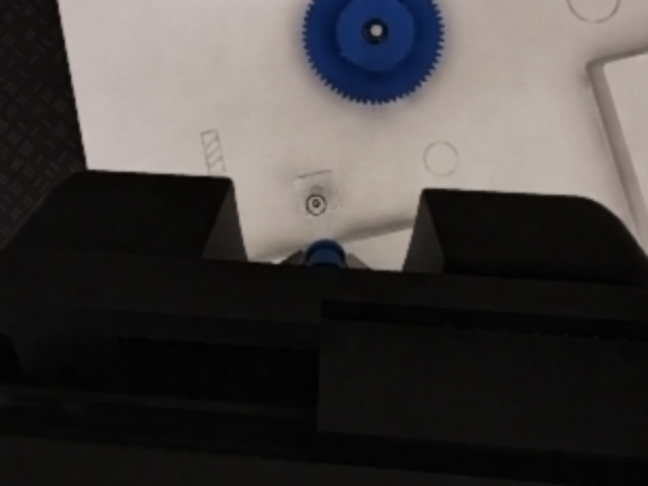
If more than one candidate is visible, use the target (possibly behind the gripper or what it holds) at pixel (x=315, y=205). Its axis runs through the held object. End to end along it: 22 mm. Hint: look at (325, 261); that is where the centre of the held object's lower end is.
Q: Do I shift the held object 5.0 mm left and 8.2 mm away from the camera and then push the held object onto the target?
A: Not yet. That move goes the wrong way. Shift the held object 5.0 mm left and 8.2 mm toward the camera. Then slide it straight on.
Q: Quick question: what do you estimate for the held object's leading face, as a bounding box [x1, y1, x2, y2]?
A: [303, 238, 347, 283]
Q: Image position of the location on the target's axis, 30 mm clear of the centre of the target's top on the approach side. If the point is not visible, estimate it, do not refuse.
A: (312, 231)
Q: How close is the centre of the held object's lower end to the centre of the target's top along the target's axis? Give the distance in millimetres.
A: Unclear at this size: roughly 14 to 36 mm. A closer look would settle it.
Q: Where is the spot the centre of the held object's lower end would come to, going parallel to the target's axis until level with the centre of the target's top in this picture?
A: (326, 226)
